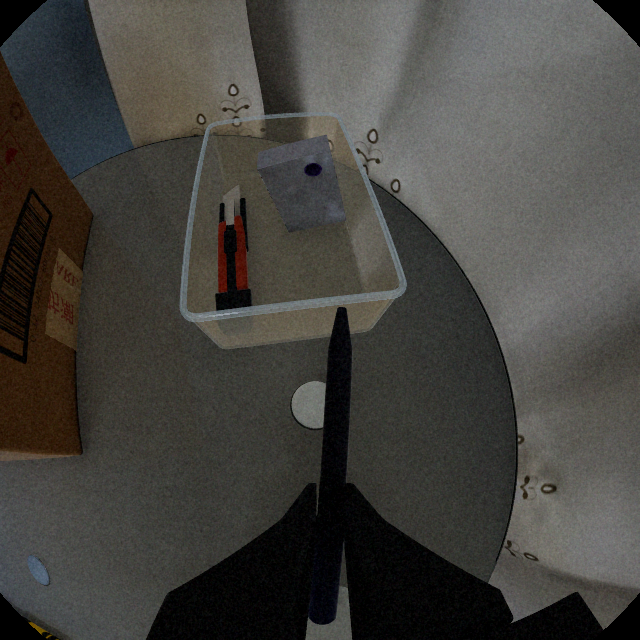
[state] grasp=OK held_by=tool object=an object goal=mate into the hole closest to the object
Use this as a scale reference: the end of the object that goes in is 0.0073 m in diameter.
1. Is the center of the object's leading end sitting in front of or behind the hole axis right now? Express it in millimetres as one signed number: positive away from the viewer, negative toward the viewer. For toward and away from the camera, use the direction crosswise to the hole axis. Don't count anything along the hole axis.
2.5
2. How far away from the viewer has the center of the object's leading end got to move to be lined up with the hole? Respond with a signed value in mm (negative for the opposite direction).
-2.5
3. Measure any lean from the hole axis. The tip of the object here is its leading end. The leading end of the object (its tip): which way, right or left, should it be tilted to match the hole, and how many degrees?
Left, 9°
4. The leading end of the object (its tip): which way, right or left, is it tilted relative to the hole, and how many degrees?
Right, 9°
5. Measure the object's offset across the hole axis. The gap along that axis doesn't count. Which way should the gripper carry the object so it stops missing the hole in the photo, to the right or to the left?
It should carry it to the left.
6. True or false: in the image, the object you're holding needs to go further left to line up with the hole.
True
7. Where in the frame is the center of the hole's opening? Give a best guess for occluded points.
(313,169)
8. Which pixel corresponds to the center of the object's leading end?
(341,306)
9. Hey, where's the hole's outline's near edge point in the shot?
(312,164)
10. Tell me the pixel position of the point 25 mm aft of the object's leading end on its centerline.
(339,364)
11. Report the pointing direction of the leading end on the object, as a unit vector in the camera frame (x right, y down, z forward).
[0.06, -0.93, 0.36]
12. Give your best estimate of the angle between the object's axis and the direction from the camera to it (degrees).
66
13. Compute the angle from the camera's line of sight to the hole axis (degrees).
38
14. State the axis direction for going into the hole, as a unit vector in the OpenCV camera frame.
[-0.09, -0.92, 0.38]
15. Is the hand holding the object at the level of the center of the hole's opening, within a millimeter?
no
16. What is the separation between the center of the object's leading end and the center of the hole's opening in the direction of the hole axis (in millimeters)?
88.6
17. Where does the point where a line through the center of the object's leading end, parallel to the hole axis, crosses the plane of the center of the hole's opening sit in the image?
(321,171)
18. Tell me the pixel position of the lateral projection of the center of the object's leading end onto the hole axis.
(330,305)
